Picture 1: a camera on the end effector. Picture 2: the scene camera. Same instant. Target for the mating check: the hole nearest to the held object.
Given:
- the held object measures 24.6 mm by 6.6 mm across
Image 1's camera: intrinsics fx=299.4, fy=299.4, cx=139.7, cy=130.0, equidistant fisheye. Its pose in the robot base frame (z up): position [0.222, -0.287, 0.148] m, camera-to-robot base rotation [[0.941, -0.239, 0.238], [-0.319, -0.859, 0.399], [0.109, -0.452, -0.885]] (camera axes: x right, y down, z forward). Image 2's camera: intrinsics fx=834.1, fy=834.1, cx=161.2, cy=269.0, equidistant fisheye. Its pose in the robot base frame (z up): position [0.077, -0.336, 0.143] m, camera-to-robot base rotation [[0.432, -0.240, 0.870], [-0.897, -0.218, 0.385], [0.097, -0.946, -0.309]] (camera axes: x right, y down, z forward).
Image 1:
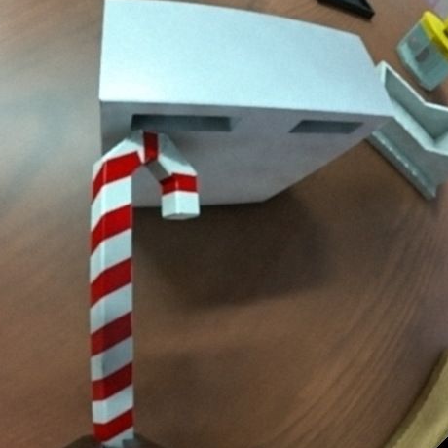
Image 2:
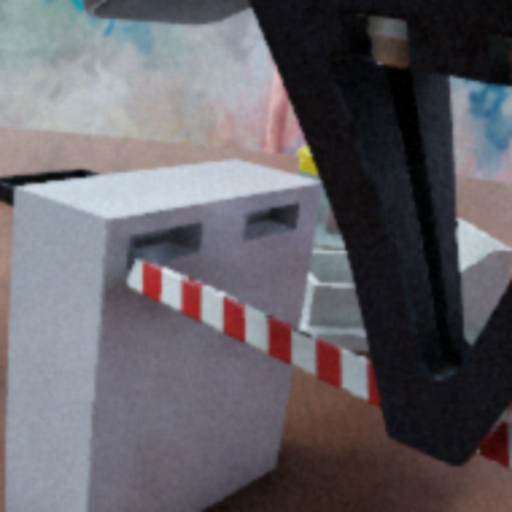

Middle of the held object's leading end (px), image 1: (146, 136)
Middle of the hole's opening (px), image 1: (186, 123)
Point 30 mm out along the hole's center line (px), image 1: (199, 256)
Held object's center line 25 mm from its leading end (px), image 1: (148, 241)
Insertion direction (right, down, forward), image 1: [-0.03, -0.89, 0.45]
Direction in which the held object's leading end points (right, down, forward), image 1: [-0.01, -0.91, 0.42]
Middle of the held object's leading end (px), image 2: (141, 273)
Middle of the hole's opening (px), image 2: (166, 244)
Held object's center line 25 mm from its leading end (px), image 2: (225, 312)
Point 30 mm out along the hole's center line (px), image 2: (270, 281)
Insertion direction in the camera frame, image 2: [-0.73, -0.28, 0.62]
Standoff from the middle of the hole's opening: 0.9 mm
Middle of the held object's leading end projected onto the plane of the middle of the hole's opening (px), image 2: (139, 272)
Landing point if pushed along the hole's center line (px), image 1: (146, 133)

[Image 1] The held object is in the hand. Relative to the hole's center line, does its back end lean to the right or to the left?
Left

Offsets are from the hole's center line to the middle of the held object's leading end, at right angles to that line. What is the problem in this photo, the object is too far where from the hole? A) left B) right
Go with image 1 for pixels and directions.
A

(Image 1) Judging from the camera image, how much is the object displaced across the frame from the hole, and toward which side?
9.6 mm toward the left

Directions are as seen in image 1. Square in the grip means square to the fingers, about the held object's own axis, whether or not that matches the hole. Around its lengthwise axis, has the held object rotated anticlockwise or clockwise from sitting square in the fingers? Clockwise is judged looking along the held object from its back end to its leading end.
Clockwise

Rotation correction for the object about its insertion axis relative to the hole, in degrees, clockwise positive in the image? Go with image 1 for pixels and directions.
-24

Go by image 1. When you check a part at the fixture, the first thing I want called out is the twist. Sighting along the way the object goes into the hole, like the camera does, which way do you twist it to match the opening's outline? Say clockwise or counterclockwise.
counterclockwise

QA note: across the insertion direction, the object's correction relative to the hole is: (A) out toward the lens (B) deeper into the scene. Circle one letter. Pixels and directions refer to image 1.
A

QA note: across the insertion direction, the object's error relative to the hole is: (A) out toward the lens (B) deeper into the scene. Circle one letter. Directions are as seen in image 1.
B

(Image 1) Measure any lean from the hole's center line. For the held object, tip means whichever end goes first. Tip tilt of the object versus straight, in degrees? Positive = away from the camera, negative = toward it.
-2°

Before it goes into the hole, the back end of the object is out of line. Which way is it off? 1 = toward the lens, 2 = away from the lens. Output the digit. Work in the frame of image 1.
2
